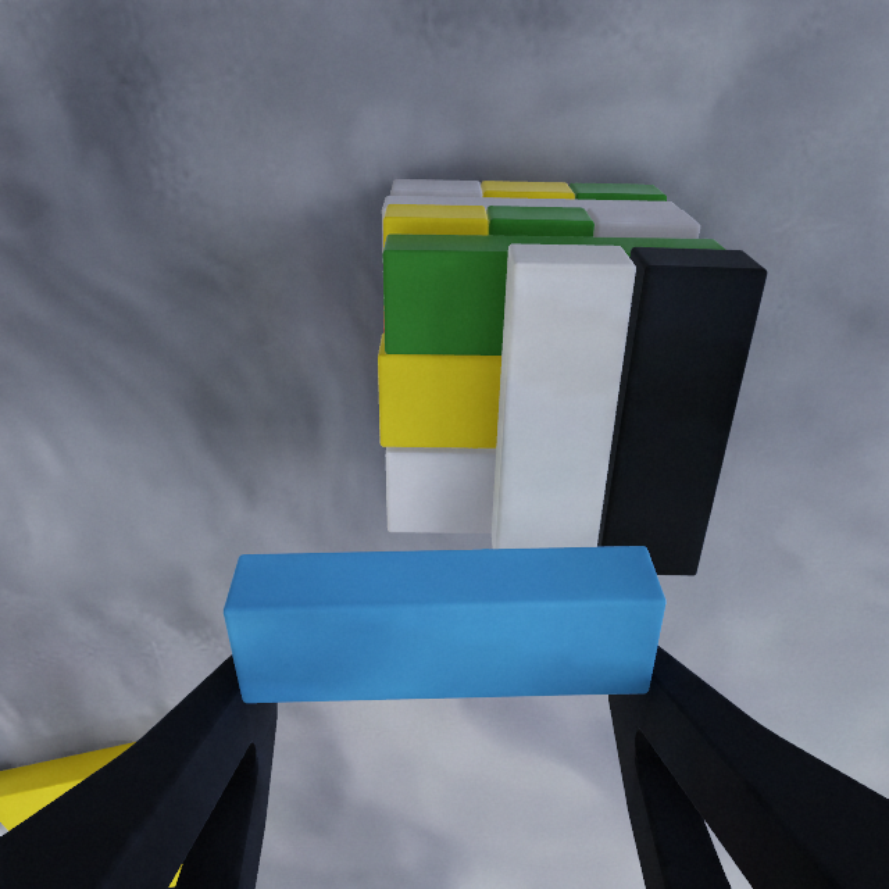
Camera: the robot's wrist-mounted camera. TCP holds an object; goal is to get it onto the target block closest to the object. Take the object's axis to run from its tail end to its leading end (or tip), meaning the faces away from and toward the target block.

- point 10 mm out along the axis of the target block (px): (438, 434)
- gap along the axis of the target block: 32 mm
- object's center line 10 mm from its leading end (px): (446, 654)

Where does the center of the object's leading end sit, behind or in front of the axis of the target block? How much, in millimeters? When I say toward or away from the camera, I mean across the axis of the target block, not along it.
behind, 12 mm

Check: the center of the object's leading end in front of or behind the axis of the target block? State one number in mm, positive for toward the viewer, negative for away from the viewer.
-12

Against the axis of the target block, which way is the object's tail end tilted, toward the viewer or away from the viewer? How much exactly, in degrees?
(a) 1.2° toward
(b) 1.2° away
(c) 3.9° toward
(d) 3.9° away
d

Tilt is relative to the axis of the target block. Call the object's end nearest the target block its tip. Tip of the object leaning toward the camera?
Yes
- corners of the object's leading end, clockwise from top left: (238, 552), (647, 543), (631, 635), (256, 643)
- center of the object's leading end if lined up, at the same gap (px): (437, 517)

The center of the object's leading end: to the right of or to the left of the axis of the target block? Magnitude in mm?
right, 1 mm

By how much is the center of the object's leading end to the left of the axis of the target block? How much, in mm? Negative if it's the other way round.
-1
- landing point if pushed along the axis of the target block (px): (443, 470)
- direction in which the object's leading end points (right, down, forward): [-0.02, -0.55, 0.84]

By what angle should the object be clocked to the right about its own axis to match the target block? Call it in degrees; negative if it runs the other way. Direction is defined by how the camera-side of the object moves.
0.9
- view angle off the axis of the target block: 26.3°
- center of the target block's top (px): (438, 404)
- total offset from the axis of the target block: 12 mm
